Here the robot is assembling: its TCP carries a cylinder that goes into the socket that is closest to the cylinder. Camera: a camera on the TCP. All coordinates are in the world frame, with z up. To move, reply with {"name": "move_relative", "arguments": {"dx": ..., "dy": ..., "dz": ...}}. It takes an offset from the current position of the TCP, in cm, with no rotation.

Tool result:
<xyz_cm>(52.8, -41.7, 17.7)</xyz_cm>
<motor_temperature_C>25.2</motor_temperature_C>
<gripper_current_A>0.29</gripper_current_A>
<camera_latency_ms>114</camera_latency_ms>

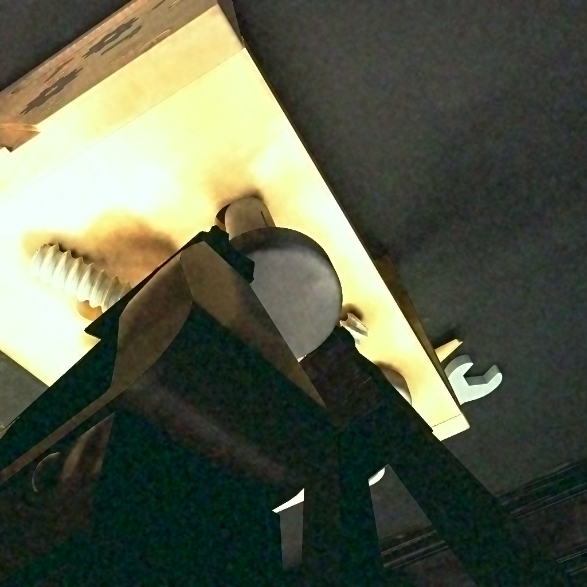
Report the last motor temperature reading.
25.2 C
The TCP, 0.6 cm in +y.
{"name": "move_relative", "arguments": {"dx": 0.0, "dy": 0.6, "dz": 0.0}}
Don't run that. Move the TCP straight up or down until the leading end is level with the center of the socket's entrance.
{"name": "move_relative", "arguments": {"dx": 0.0, "dy": 0.0, "dz": -0.2}}
